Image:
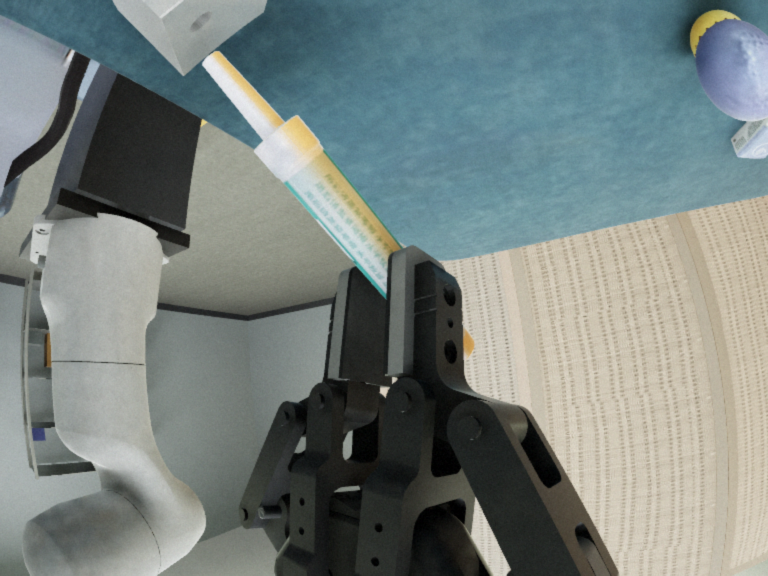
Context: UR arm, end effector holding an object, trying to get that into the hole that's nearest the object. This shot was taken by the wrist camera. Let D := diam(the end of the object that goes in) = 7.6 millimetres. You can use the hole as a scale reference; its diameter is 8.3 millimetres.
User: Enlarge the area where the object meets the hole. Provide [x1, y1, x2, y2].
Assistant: [120, 0, 290, 170]
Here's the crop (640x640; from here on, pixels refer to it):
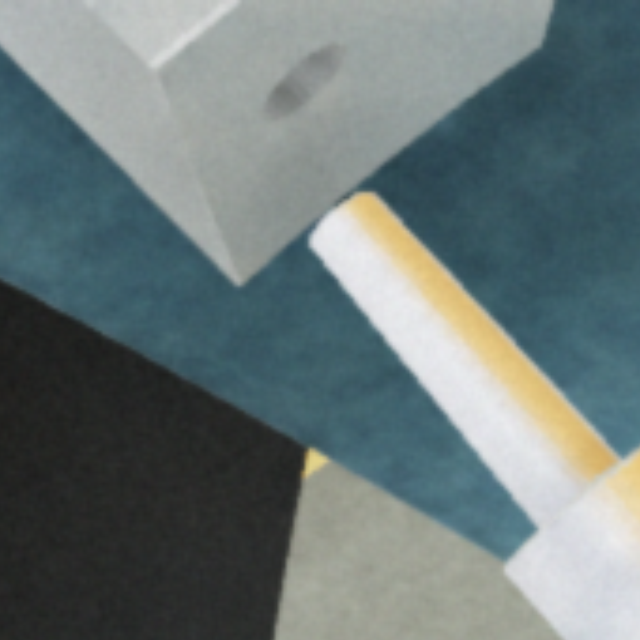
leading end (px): [341, 218]
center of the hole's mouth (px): [304, 82]
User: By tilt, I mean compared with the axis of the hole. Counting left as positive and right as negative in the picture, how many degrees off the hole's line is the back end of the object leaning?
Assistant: 3°
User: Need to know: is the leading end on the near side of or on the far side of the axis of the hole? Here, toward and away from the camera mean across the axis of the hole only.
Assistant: near side
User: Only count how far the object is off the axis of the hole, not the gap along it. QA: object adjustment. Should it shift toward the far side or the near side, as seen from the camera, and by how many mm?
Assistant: Far side, 4 mm
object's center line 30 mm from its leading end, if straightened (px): [600, 485]
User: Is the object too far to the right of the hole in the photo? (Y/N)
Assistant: N
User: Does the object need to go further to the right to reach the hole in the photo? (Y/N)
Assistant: Y
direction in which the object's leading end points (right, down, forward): [-0.58, -0.67, -0.46]
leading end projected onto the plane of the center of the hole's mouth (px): [239, 117]
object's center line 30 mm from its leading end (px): [583, 498]
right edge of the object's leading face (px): [373, 191]
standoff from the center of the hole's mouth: 13 mm
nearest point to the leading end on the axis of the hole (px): [403, 181]
